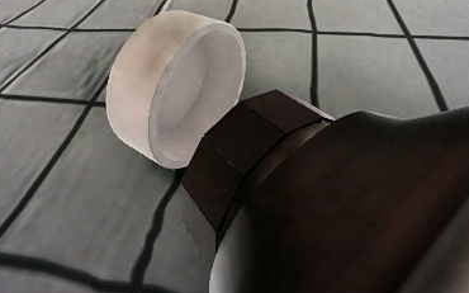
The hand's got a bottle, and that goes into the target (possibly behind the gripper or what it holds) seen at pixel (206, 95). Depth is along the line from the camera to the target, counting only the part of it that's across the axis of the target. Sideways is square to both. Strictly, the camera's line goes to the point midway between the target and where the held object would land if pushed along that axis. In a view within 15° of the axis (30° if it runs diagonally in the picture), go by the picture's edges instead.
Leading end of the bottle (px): (253, 165)
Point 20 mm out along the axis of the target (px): (279, 127)
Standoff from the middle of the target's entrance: 19.6 mm
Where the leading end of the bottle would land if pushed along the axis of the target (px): (177, 126)
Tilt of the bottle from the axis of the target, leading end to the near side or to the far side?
Far side
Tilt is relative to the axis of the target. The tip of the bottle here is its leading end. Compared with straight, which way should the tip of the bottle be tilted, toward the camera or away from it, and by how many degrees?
Toward the camera, 18.8°
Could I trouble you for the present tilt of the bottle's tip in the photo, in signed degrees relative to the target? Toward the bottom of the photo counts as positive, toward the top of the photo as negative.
-11.4°
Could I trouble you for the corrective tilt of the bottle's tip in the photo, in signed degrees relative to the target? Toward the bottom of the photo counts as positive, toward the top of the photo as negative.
+11.4°
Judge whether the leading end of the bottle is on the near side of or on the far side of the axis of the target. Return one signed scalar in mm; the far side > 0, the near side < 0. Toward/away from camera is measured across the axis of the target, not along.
-5.6
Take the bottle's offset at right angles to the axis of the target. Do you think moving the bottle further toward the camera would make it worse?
Yes
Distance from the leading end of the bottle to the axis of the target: 10.7 mm
